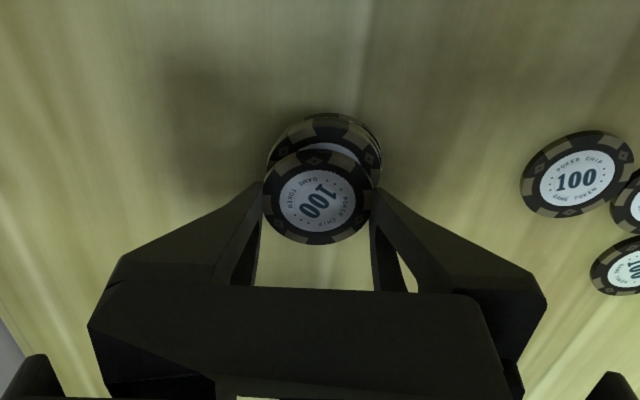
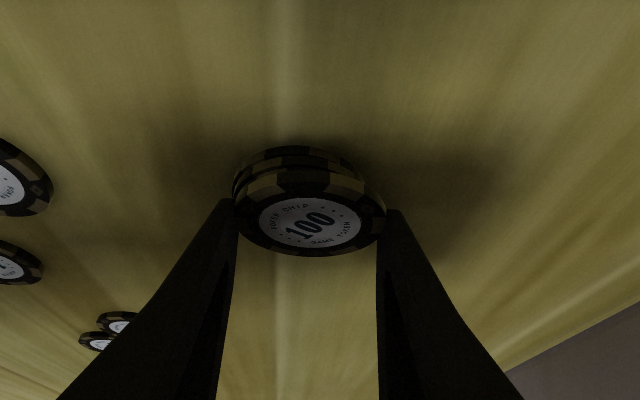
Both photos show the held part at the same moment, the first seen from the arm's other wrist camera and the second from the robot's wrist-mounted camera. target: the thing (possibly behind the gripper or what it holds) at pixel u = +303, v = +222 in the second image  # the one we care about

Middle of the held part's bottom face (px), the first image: (317, 197)
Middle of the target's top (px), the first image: (323, 174)
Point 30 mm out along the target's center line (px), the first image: (325, 235)
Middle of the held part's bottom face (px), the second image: (310, 215)
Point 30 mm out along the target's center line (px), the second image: (296, 325)
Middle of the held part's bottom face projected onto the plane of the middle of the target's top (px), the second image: (310, 206)
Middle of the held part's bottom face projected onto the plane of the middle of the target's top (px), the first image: (317, 192)
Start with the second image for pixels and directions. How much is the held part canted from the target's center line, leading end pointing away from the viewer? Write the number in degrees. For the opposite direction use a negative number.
-5.2
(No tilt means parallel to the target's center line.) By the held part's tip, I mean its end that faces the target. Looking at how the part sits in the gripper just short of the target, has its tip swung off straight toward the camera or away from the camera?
Its tip has swung 5.2° toward the camera.
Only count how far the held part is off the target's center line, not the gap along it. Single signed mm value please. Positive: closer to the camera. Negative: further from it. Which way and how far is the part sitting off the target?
7.9
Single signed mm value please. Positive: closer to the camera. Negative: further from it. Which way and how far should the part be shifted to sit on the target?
-7.9
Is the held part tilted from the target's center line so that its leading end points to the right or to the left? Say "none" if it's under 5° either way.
none
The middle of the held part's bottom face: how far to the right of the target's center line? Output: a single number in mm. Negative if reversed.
1.8
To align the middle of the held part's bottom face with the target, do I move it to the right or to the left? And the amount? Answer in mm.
1.8 mm left
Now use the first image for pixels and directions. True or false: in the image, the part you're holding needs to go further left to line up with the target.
False
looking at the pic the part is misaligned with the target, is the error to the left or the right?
to the left
